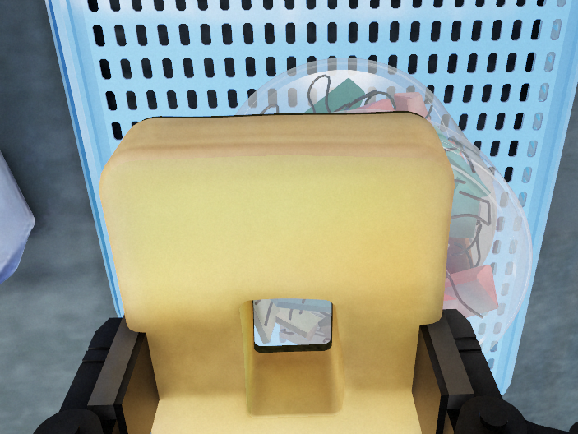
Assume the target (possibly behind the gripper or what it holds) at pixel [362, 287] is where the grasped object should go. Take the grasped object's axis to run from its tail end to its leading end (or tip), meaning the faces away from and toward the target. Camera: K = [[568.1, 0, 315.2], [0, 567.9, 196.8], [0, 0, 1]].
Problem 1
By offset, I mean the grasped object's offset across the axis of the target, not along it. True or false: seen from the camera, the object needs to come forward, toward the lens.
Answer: False
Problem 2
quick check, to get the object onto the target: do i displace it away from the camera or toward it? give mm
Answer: away from the camera, 2.5 mm
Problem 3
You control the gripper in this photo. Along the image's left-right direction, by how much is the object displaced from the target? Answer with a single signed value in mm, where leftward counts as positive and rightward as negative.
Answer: +21.5 mm
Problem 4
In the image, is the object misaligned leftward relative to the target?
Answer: Yes
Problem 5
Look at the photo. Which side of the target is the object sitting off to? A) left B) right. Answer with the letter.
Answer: A
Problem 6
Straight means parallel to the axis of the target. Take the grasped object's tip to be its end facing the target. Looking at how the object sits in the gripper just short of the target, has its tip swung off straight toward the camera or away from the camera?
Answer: Its tip has swung 2° toward the camera.
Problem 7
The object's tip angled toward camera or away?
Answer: toward
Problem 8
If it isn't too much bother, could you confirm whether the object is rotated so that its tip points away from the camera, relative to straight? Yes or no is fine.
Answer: No
